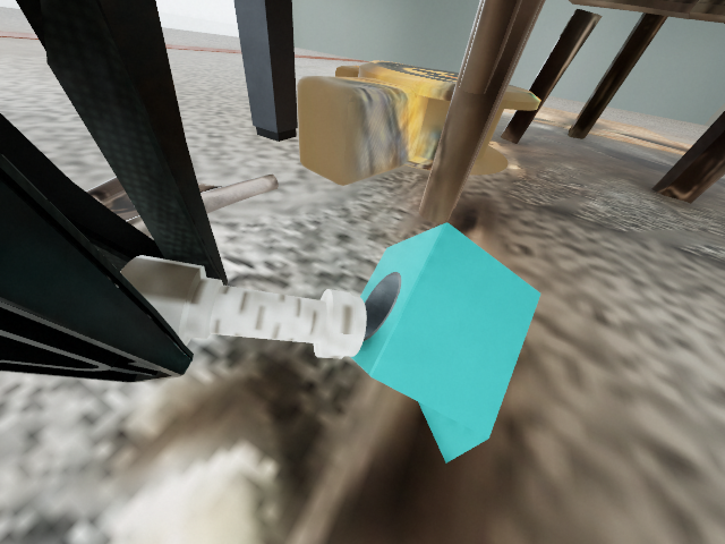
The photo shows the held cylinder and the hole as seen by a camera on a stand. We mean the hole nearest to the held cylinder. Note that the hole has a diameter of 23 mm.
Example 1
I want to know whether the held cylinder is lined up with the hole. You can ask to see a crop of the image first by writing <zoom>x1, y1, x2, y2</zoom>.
<zoom>130, 130, 460, 460</zoom>
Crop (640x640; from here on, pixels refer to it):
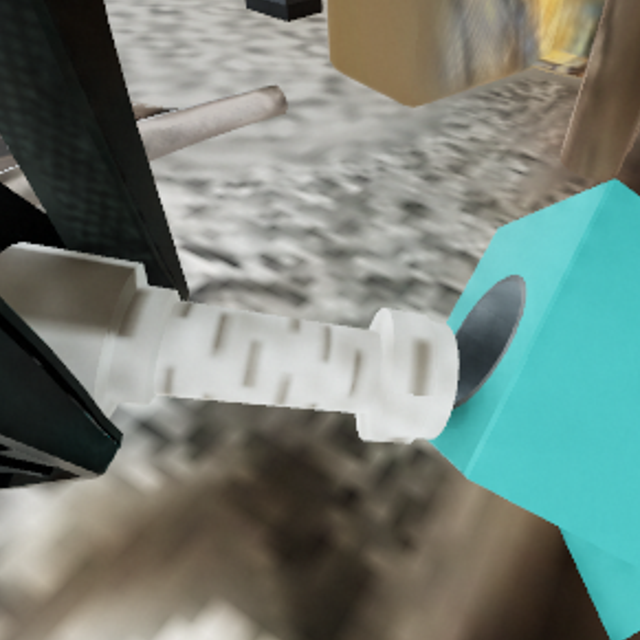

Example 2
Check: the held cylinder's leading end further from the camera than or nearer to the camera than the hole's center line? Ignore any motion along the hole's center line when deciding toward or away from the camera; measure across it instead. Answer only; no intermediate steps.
Nearer

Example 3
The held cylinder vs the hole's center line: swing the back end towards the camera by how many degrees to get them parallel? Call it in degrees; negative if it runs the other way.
-7

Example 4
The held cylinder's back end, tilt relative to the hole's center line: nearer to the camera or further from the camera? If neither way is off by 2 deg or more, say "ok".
Nearer

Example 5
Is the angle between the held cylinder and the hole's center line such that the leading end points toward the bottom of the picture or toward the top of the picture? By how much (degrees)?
20 deg up

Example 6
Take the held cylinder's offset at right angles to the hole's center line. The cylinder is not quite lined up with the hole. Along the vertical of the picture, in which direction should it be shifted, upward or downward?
Upward

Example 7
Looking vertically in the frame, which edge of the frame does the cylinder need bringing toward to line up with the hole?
The top edge

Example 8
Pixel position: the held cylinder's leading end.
(437, 379)

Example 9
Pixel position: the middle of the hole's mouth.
(478, 339)

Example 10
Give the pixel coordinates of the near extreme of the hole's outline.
(503, 349)

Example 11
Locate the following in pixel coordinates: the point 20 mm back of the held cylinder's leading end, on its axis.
(301, 363)

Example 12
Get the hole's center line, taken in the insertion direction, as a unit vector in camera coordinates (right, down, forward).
[0.82, 0.52, 0.22]

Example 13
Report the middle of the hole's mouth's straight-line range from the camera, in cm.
8.2 cm

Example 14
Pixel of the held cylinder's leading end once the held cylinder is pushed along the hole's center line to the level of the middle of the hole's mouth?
(464, 395)

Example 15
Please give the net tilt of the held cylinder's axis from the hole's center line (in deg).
21
